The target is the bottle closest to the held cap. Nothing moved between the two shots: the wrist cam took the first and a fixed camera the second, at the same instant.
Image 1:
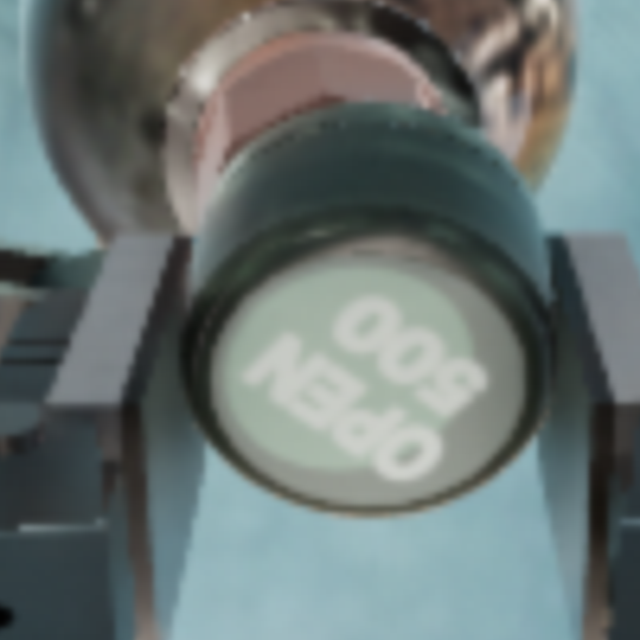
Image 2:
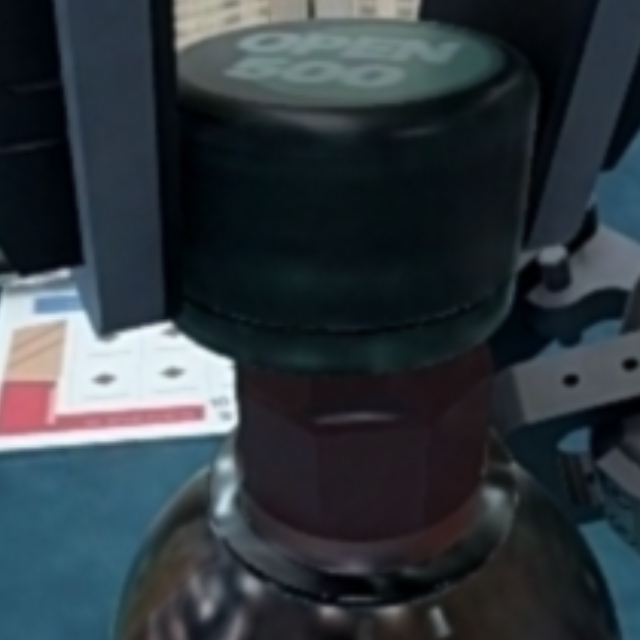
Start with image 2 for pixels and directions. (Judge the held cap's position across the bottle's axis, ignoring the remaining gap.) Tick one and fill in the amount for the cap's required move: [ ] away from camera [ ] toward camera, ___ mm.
Away from camera, 1.0 mm
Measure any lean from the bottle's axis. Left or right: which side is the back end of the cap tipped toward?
Right
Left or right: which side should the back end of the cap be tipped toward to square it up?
Left
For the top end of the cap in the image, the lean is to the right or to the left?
right
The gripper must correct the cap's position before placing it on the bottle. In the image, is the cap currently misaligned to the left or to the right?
To the left
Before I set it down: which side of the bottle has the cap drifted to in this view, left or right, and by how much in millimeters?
Left, 2.0 millimeters
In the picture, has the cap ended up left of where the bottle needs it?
Yes
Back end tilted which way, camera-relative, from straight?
Away from the camera.
